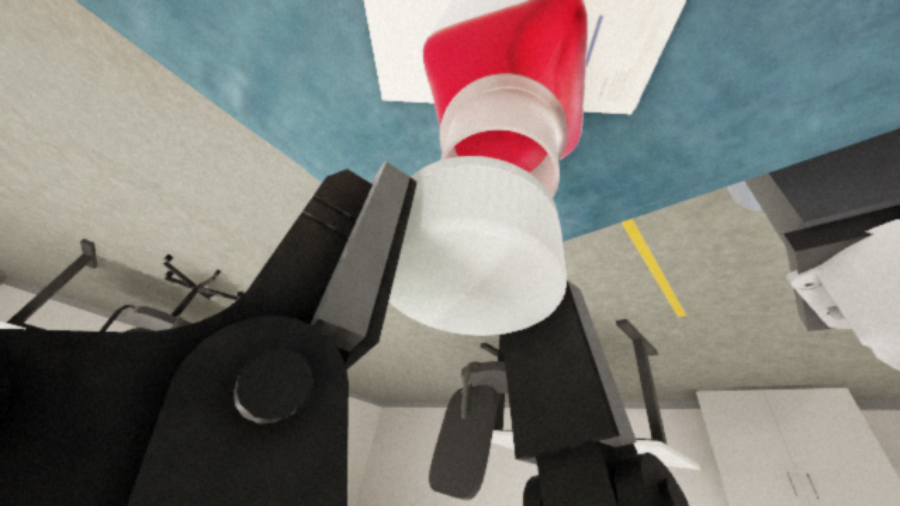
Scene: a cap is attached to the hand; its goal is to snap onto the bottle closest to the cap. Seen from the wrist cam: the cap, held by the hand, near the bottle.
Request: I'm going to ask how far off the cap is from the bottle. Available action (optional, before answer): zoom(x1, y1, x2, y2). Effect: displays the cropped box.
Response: zoom(380, 40, 690, 350)
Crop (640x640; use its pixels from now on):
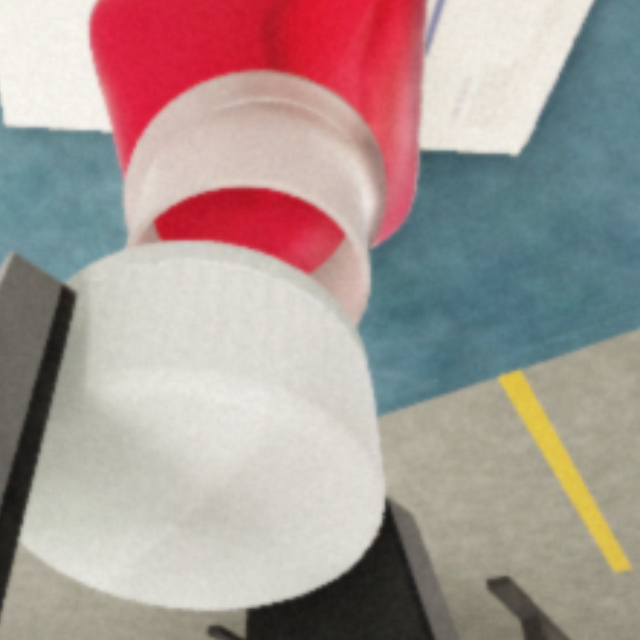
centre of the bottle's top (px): [239, 295]
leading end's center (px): [191, 390]
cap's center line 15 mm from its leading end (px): [180, 490]
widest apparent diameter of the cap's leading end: 339 px
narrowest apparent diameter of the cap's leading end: 251 px
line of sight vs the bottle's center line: 40°
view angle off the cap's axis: 45°
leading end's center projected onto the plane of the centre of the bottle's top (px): [208, 291]
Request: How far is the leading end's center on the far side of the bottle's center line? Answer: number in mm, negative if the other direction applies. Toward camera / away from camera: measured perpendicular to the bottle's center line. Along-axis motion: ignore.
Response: 0
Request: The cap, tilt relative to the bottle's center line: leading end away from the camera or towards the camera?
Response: away
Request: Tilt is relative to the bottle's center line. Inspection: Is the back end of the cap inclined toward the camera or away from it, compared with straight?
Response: The back end is inclined 4° toward the camera.
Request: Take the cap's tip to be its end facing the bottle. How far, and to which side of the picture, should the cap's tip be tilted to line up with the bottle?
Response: 2° to the right
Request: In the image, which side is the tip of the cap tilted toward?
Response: Left
